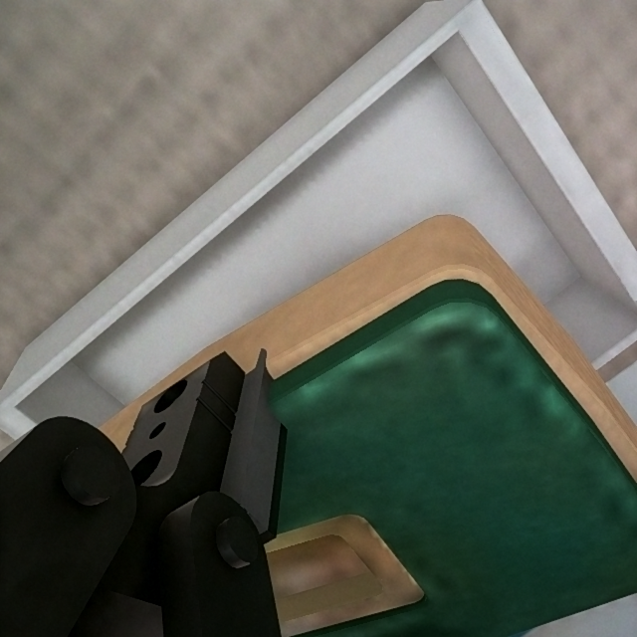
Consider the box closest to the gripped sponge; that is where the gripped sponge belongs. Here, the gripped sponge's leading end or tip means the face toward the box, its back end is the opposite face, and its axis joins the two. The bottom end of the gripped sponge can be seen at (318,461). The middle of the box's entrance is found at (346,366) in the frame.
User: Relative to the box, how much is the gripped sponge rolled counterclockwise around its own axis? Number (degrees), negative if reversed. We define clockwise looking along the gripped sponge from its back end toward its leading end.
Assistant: -0.3

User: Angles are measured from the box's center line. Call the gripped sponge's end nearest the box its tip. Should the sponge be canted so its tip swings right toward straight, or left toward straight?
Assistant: Left

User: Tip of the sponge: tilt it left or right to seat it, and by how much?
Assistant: Left by 13.8°

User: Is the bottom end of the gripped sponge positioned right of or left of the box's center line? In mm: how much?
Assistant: 12 mm left

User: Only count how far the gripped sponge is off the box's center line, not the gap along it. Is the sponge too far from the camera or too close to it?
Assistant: Too far from the camera, by 8 mm.

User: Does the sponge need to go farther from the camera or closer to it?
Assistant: Closer to the camera, by 8 mm.

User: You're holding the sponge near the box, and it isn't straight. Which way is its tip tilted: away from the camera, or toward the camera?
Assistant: toward

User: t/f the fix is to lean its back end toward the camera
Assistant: true

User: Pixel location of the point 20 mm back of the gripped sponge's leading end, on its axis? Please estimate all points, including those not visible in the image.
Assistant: (309,537)

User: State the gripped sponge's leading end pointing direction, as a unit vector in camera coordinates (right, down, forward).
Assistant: [0.08, -0.51, 0.86]

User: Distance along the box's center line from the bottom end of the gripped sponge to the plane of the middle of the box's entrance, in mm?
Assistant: 21 mm

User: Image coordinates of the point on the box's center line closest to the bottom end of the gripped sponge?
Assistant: (364,414)

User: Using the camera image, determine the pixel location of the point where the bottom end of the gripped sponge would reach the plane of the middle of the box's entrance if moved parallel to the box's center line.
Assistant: (305,408)
